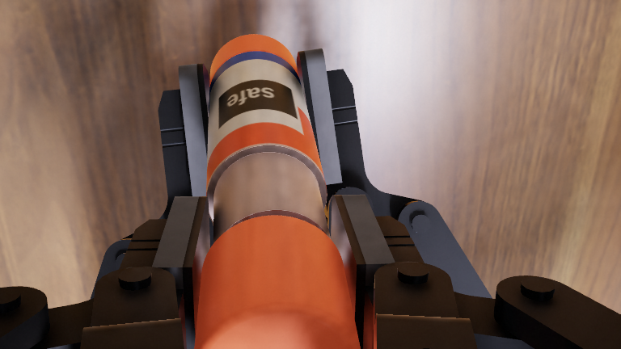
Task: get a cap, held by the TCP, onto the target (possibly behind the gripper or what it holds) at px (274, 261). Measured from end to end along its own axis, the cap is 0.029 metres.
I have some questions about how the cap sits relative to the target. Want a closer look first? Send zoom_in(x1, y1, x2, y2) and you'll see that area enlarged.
zoom_in(150, 119, 380, 349)
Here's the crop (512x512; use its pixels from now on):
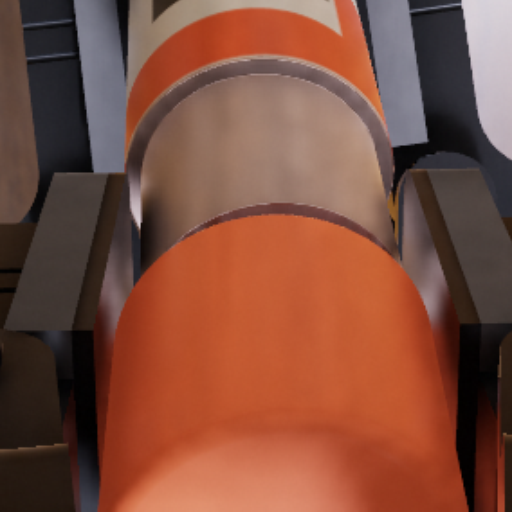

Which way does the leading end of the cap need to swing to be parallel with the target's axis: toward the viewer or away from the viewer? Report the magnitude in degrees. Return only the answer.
Toward, 5.1°

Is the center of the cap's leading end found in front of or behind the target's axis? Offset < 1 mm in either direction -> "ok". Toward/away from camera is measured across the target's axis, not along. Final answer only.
ok

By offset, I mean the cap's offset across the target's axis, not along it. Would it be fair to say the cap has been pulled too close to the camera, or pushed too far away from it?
pulled

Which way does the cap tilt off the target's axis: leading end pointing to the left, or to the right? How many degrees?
Right, 1.5°

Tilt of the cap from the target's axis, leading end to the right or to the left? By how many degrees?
Right, 1.5°
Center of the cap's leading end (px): (274, 354)
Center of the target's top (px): (275, 317)
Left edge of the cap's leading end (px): (114, 370)
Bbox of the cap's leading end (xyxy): [113, 213, 431, 484]
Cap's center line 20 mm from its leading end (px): (281, 500)
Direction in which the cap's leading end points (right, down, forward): [-0.07, -0.42, 0.91]
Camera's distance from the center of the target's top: 14.8 cm

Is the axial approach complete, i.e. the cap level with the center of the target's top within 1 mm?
No
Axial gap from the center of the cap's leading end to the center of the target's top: 6.3 mm
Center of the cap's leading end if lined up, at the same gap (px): (280, 361)
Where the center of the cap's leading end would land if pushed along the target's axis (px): (269, 310)
